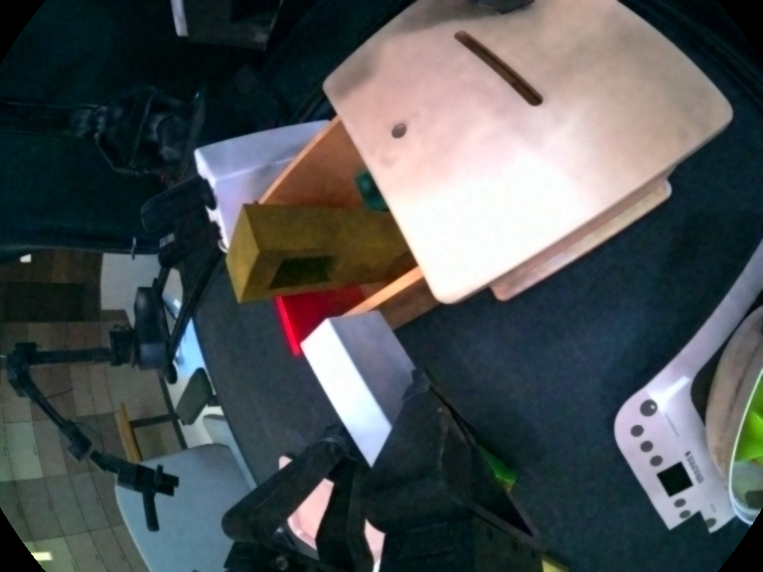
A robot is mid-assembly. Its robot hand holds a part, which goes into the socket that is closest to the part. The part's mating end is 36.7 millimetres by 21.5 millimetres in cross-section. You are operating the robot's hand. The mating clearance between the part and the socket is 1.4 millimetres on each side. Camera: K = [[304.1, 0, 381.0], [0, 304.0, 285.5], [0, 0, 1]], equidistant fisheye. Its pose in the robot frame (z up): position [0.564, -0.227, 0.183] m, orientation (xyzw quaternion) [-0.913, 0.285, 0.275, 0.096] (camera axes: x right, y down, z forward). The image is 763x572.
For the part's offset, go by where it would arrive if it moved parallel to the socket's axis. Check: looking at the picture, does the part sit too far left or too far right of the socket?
Too far right

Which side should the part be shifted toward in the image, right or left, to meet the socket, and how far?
Left, 2.1 mm

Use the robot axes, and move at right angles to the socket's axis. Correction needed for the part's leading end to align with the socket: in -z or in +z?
-z

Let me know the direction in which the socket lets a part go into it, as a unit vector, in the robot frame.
[0.00, 1.00, 0.00]

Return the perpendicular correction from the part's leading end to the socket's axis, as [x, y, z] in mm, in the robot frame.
[-4.6, 0.0, -2.2]

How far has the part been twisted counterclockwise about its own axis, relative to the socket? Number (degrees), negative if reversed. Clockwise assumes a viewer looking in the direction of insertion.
-12

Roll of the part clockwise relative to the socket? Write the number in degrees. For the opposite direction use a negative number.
12

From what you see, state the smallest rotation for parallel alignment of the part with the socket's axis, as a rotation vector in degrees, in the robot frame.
[-2, 0, -2]

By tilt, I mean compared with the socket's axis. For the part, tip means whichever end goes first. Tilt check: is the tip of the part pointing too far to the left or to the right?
left

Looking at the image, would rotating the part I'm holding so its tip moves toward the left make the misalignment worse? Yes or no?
Yes

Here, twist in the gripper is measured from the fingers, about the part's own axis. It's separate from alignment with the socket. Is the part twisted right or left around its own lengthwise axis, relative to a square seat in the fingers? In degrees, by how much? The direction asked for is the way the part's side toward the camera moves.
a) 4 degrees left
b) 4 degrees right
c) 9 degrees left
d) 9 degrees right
c

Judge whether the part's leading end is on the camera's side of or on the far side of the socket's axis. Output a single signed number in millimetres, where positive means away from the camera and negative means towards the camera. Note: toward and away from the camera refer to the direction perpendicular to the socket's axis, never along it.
-4.7

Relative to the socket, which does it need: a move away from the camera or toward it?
away
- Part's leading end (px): (341, 326)
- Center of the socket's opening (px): (309, 271)
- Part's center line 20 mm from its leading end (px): (363, 364)
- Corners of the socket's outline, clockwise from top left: (283, 259), (351, 254), (331, 281), (267, 289)
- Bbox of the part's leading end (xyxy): [298, 309, 379, 344]
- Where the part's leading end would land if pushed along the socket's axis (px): (311, 265)
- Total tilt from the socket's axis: 3 degrees
